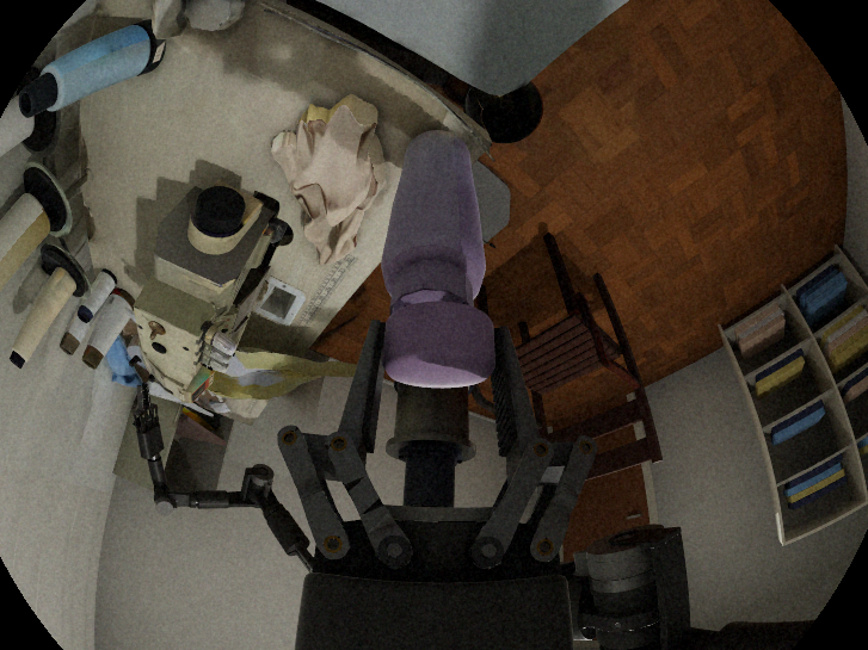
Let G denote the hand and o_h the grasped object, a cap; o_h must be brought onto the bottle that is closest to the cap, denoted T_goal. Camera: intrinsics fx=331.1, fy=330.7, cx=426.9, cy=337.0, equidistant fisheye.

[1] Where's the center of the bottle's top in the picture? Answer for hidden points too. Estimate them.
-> (431, 318)

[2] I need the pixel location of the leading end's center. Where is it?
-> (439, 326)

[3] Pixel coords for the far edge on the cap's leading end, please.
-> (438, 345)

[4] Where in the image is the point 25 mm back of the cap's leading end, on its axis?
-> (438, 372)

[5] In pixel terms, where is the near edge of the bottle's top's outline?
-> (431, 287)

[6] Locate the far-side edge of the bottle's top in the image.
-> (430, 342)

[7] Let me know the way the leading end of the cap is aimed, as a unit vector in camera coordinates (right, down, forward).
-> [0.03, -0.92, 0.38]

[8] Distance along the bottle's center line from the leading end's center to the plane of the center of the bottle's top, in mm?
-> 16.0 mm

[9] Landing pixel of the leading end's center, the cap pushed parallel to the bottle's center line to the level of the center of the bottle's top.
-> (439, 303)

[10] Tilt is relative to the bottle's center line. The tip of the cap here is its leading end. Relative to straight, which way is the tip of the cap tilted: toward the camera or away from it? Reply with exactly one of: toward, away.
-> toward

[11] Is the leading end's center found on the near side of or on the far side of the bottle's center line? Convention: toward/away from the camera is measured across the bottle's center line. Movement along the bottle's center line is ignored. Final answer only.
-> Near side

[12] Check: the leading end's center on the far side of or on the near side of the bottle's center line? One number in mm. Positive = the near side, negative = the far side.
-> 12.9

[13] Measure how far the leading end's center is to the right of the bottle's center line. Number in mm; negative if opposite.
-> 4.6

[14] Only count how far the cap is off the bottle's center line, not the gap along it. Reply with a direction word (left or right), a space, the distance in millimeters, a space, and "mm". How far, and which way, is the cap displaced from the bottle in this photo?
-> right 4.6 mm

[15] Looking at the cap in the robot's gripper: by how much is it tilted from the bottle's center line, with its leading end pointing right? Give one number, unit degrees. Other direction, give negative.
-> -1
